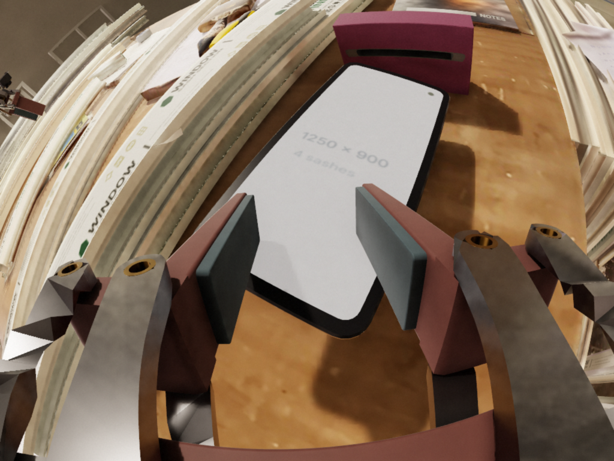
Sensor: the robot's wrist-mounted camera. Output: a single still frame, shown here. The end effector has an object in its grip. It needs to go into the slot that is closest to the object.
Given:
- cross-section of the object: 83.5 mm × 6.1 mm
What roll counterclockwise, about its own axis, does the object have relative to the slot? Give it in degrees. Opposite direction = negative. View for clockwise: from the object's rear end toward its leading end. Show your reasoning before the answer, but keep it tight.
Across its leading end, its midline runs from (356, 64) to (442, 92)
Matched to the slot, that would run from (356, 73) to (444, 83)
So it's rolled about 13° clockwise
So: -13

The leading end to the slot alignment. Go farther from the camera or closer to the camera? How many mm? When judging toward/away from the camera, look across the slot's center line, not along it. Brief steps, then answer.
Leading end at (398, 76), slot at (404, 53)
Gap along the axis ≈ 37.7 mm
Pushed straight in, it lands at (403, 53)
Its miss has a component of 0.1 px farther from the camera
Scale that way ≈ 0.94 px/mm
Offset = 0.1 / 0.94 = 0.1 mm
So: closer, 0.1 mm

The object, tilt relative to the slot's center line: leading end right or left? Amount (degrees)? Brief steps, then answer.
Leading end at (398, 76)
50 mm back along its center line: (379, 107)
If it were straight, that would be at (389, 119)
The difference has a component of 12.5 px left
At about 1.56 px/mm, that's 12.5 / 1.56 = 8.0 mm
Its rear end leans asin(8.0 / 50) = 9° that way, so its leading end points right
So: right, 9°

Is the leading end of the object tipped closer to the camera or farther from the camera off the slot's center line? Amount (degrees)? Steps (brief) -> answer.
Leading end at (398, 76)
50 mm back along its center line: (379, 107)
If it were straight, that would be at (389, 119)
The difference has a component of 8.1 px closer to the camera
At about 1.1 px/mm, that's 8.1 / 1.1 = 7.4 mm
Its rear end leans asin(7.4 / 50) = 9° that way, so its leading end points farther from the camera
So: farther, 9°

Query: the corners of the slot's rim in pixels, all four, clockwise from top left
(356, 49), (453, 53), (453, 60), (357, 55)

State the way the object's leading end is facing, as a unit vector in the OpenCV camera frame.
[0.48, -0.77, 0.42]

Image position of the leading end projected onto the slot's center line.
(399, 76)
